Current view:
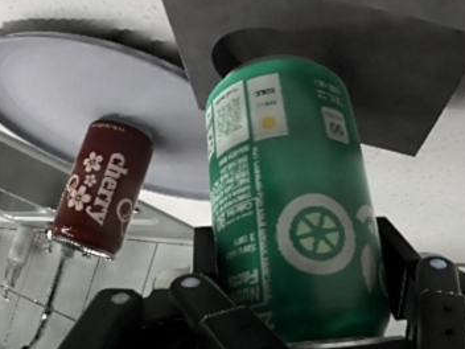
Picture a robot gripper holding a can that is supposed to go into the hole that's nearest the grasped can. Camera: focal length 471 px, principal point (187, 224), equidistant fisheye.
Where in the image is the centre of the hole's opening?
(278, 72)
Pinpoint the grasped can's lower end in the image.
(275, 91)
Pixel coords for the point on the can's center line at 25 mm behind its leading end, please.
(283, 143)
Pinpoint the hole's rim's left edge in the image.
(211, 55)
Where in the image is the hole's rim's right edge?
(345, 92)
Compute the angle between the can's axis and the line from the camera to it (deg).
53
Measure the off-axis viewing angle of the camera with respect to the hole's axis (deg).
57
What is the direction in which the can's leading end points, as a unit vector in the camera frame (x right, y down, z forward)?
[-0.03, -0.93, 0.37]
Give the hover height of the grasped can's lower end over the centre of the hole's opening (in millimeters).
10
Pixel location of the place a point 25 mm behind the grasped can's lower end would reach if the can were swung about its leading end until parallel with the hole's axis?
(260, 145)
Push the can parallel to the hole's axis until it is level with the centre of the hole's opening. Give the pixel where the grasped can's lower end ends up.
(280, 72)
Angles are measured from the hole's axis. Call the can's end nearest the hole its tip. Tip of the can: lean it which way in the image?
Right
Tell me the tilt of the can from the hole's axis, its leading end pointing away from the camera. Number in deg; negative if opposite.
9
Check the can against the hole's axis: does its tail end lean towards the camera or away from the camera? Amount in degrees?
9° towards
